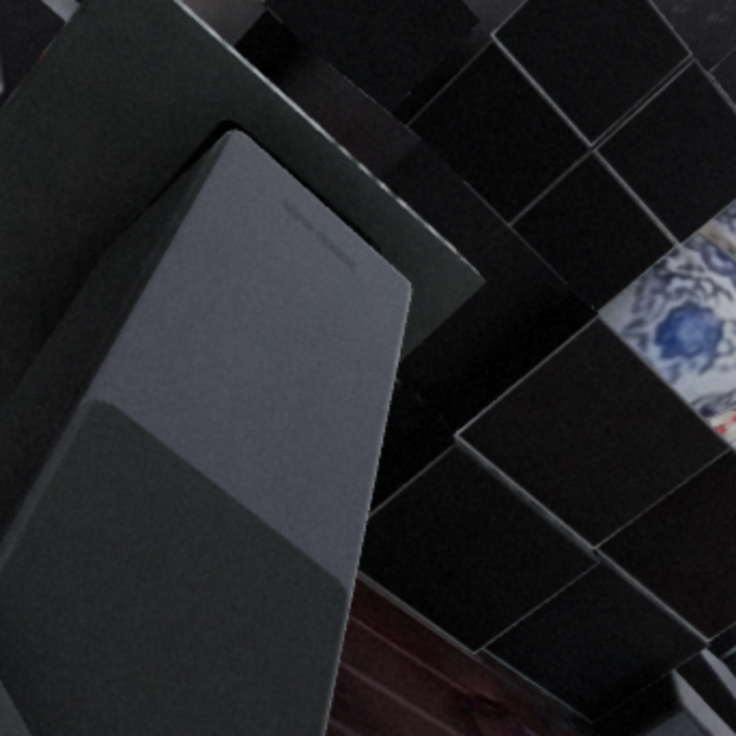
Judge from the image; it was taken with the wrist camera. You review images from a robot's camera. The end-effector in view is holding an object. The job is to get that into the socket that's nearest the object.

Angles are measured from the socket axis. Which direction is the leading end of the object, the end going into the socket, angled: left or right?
right
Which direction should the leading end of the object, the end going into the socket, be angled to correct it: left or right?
left
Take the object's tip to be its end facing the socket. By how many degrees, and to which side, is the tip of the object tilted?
26° to the right
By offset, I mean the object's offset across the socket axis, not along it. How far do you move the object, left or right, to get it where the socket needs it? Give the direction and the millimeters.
3.5 mm left
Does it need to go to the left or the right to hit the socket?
left
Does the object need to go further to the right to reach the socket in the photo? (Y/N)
N
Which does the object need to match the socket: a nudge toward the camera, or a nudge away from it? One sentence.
It needs a nudge away from the camera.
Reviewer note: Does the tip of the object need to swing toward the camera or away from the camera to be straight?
The tip needs to swing 9° away from the camera.
